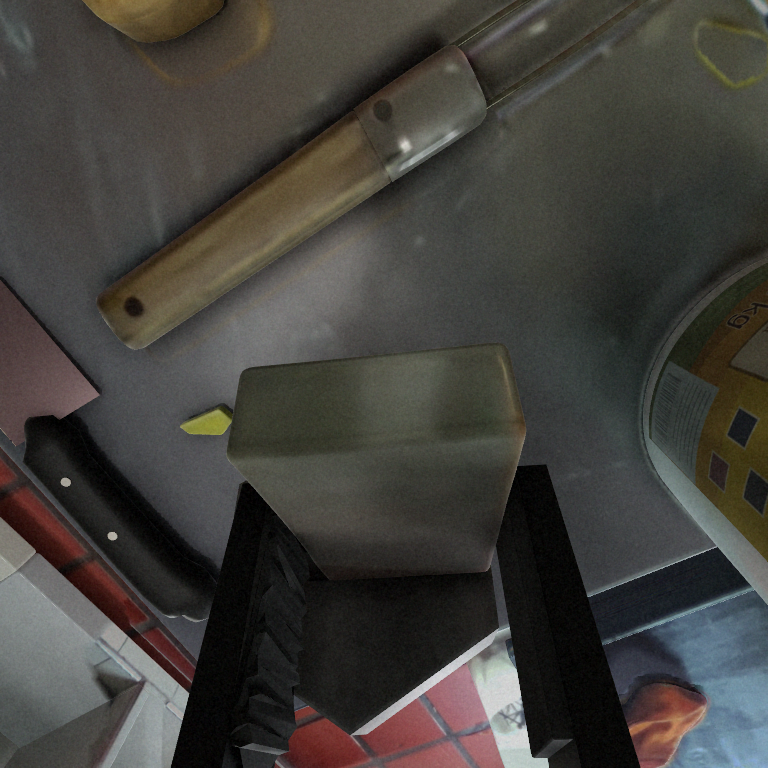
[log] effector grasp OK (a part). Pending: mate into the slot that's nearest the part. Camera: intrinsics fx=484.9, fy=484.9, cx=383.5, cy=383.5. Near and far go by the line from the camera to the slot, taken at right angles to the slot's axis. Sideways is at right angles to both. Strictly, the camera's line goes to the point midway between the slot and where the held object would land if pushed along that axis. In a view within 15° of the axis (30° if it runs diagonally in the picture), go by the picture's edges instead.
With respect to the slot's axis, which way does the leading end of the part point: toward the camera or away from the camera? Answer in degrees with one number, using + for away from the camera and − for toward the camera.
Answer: 1

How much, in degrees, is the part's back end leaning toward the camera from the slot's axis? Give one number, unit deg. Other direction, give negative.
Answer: 1

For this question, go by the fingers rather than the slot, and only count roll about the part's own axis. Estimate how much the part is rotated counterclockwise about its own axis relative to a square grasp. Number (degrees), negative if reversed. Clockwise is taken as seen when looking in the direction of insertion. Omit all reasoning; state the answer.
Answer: 0

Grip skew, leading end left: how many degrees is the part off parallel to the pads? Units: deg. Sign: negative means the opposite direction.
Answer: 0

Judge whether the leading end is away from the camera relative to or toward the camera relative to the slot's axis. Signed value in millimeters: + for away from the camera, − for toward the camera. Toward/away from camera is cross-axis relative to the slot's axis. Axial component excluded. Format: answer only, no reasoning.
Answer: -6.3

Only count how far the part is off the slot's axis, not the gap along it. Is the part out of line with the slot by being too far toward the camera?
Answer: Yes

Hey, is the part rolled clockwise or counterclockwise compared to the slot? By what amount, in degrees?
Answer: 1 degree counterclockwise
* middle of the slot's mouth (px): (354, 547)
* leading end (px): (405, 546)
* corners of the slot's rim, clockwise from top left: (280, 521), (431, 513), (435, 576), (273, 582)
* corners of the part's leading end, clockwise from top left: (329, 522), (479, 512), (488, 573), (327, 582)
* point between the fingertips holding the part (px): (396, 509)
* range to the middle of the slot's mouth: 15.5 cm
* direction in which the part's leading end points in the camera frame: [0.11, 0.56, 0.82]
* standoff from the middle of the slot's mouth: 0.9 mm
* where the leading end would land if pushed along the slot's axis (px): (405, 547)
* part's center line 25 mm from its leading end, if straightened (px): (397, 516)
